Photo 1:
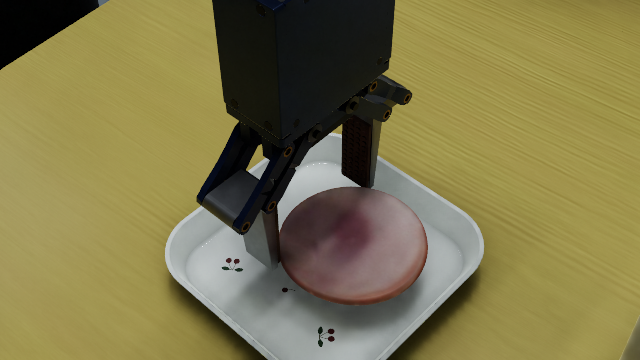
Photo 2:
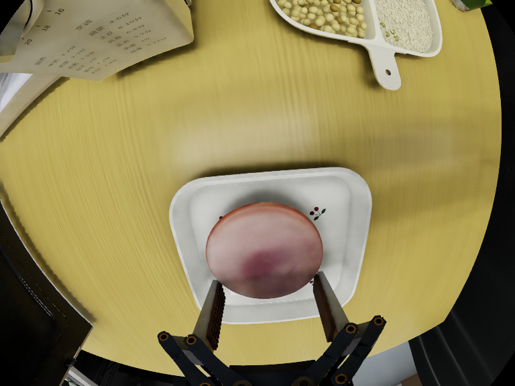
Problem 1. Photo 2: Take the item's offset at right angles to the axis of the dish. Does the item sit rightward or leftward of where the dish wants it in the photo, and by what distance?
Leftward, 7.3 mm
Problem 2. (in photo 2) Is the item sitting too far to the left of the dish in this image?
Yes
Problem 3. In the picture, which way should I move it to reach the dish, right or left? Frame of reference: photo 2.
right
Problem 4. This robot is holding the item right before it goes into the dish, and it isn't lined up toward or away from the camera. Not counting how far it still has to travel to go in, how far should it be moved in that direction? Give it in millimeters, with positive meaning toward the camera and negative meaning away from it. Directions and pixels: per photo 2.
-15.3 mm
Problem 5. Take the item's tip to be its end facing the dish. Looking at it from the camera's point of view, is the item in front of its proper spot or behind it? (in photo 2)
front
